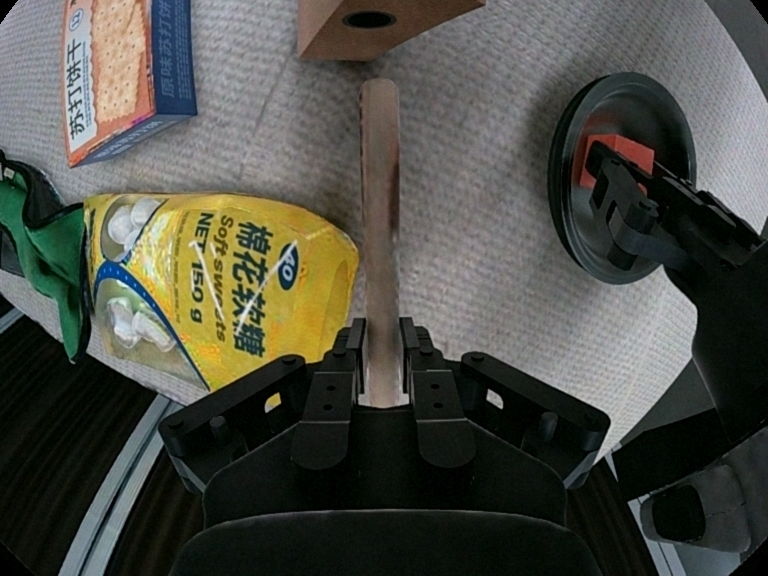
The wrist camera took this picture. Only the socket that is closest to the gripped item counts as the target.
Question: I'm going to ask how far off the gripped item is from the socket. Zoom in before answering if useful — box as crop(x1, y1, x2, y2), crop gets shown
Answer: crop(210, 0, 510, 300)
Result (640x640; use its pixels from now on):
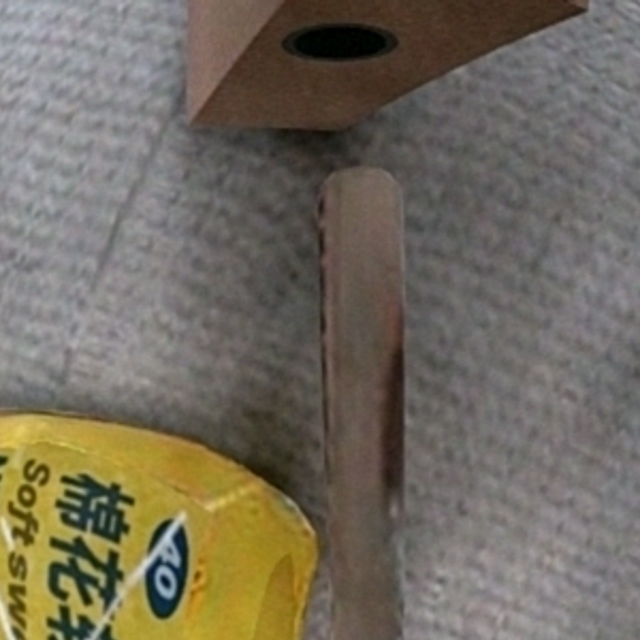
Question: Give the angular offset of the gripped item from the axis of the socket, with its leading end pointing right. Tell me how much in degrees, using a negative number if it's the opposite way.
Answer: 0
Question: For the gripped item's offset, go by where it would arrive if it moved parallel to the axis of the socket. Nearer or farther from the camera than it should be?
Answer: farther
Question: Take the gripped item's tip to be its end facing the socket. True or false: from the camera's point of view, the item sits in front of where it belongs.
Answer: False
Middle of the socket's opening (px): (340, 43)
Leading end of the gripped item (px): (359, 174)
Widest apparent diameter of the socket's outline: 94 px
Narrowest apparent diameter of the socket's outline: 31 px
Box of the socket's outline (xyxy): [293, 27, 387, 58]
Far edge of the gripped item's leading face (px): (359, 183)
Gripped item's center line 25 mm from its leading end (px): (361, 293)
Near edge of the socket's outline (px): (339, 27)
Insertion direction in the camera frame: [-0.01, -0.90, -0.44]
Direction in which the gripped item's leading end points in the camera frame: [-0.01, -0.93, -0.36]
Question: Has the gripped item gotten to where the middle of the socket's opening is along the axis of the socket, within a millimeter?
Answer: No
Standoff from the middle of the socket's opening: 26.4 mm
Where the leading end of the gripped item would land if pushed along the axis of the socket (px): (358, 57)
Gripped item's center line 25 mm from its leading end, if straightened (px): (361, 294)
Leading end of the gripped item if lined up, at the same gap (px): (341, 167)
